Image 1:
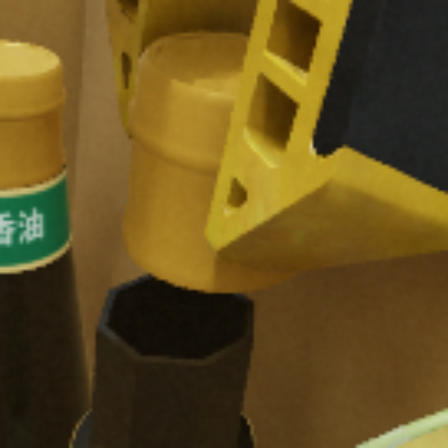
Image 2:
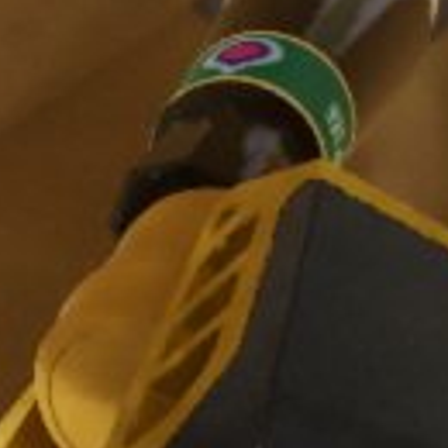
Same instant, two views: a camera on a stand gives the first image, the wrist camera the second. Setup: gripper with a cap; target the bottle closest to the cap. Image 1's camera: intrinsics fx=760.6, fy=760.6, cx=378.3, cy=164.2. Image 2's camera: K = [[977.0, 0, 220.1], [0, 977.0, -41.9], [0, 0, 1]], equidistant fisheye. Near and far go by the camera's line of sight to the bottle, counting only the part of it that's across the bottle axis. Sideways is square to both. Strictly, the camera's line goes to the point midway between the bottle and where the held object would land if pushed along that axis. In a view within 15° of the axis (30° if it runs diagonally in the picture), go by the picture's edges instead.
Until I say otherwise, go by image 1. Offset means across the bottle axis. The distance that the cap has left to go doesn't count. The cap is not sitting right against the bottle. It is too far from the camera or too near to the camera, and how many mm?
Too far from the camera, by 7.8 mm.

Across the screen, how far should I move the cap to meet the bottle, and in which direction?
5.3 mm to the left

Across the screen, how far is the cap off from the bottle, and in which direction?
5.3 mm to the right

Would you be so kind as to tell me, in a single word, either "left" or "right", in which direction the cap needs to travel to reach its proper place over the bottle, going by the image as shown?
left
